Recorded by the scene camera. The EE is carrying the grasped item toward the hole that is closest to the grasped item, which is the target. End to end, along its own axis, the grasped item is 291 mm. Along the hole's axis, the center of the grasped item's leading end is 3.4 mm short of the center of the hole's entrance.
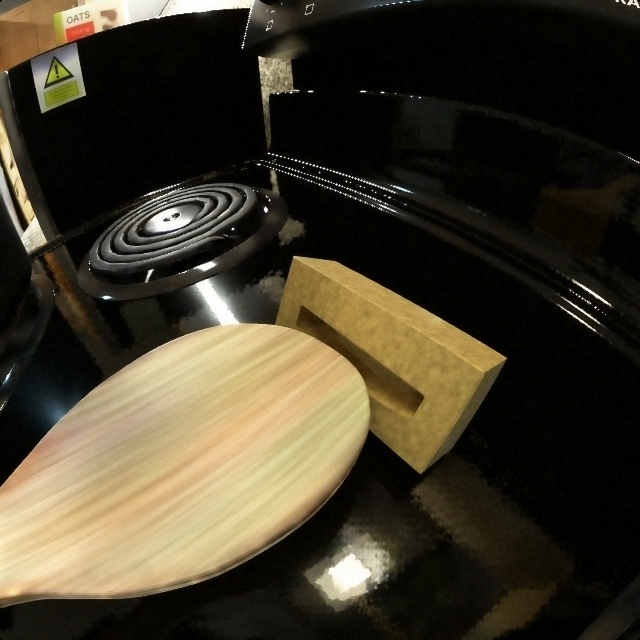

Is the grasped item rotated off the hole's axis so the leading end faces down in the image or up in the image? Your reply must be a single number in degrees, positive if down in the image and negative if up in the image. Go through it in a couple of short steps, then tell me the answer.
Leading end at (328, 350)
50 mm back along its center line: (177, 445)
If it were straight, that would be at (153, 372)
The difference has a component of 77.1 px down in the image
At about 4.74 px/mm, that's 77.1 / 4.74 = 16.3 mm
Its rear end leans asin(16.3 / 50) = 19° that way, so its leading end points up in the image
Answer: -19
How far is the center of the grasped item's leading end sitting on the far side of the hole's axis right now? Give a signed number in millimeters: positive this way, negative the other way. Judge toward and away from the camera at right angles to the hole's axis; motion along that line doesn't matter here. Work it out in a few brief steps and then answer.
Leading end at (328, 350), hole at (347, 359)
Gap along the axis ≈ 3.4 mm
Pushed straight in, it lands at (336, 349)
Its miss has a component of 10.2 px away from the camera
Scale that way ≈ 2.43 px/mm
Offset = 10.2 / 2.43 = 4.2 mm
Answer: +4.2
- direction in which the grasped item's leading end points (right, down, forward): [0.65, -0.36, 0.67]
